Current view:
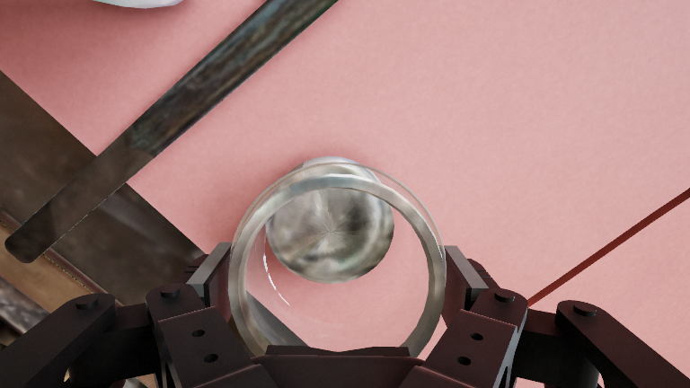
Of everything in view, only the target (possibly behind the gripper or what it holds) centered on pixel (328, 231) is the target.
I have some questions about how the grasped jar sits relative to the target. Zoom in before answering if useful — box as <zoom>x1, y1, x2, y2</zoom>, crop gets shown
<zoom>120, 48, 460, 388</zoom>
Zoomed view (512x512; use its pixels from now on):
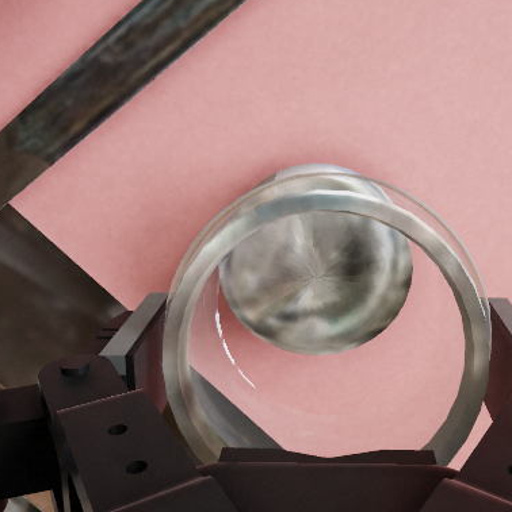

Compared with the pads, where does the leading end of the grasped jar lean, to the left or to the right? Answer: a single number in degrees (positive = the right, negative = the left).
1

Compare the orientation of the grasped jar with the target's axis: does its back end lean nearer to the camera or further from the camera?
nearer

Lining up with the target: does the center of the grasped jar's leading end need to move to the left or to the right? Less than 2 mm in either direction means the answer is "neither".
left

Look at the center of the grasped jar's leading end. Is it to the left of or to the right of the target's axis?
right

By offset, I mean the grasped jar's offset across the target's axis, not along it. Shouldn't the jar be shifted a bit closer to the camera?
No

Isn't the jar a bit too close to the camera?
Yes
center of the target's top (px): [314, 276]
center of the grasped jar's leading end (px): [330, 304]
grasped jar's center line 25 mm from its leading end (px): [328, 320]
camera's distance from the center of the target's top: 20.9 cm
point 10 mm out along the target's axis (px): [313, 289]
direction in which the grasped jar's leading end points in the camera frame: [0.00, -0.02, 1.00]
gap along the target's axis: 27.7 mm
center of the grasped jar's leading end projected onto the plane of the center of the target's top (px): [331, 268]
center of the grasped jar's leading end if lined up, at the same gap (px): [310, 314]
